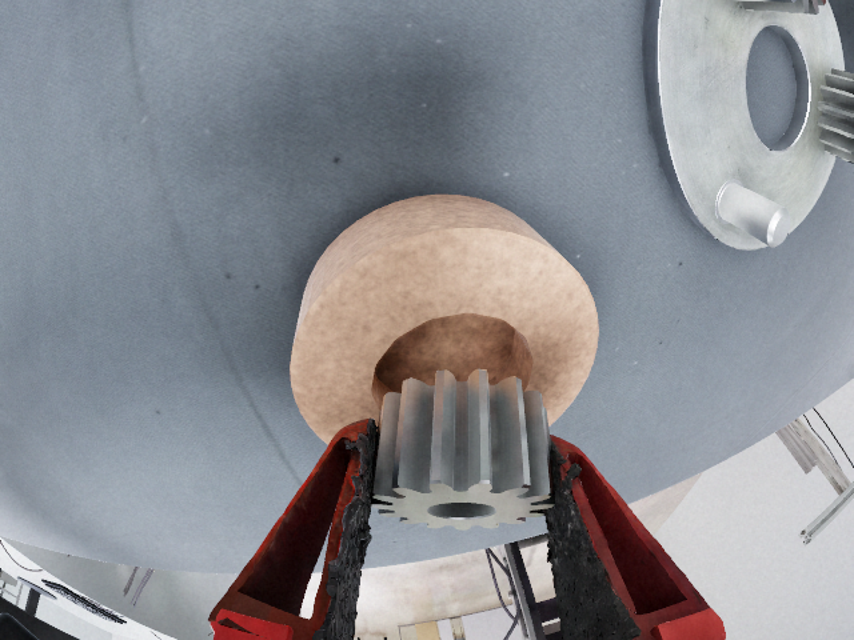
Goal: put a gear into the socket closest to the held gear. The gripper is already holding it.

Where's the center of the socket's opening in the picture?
[454, 383]

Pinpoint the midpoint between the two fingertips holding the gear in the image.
[460, 451]

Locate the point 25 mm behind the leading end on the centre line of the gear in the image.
[461, 510]

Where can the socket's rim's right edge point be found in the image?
[532, 357]

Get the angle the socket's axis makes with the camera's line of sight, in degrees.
45°

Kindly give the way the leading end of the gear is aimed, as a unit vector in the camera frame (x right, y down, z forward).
[0.06, -0.73, 0.68]

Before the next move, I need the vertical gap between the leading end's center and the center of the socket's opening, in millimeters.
9.6 mm

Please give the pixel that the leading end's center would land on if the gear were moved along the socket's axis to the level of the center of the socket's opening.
[455, 389]

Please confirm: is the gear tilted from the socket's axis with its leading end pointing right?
Yes

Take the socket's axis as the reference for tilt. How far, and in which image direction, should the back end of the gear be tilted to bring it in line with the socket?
15° to the right

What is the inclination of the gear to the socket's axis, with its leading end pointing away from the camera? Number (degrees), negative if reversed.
-10

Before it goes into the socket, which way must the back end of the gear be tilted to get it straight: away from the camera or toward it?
The back end must be tilted 10° toward the camera.

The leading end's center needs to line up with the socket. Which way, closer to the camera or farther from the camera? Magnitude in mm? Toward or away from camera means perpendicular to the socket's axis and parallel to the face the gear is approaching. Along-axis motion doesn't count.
Closer, 2.4 mm

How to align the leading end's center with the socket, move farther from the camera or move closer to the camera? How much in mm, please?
Closer, 2.4 mm

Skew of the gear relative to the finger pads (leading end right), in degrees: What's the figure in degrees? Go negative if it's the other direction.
0
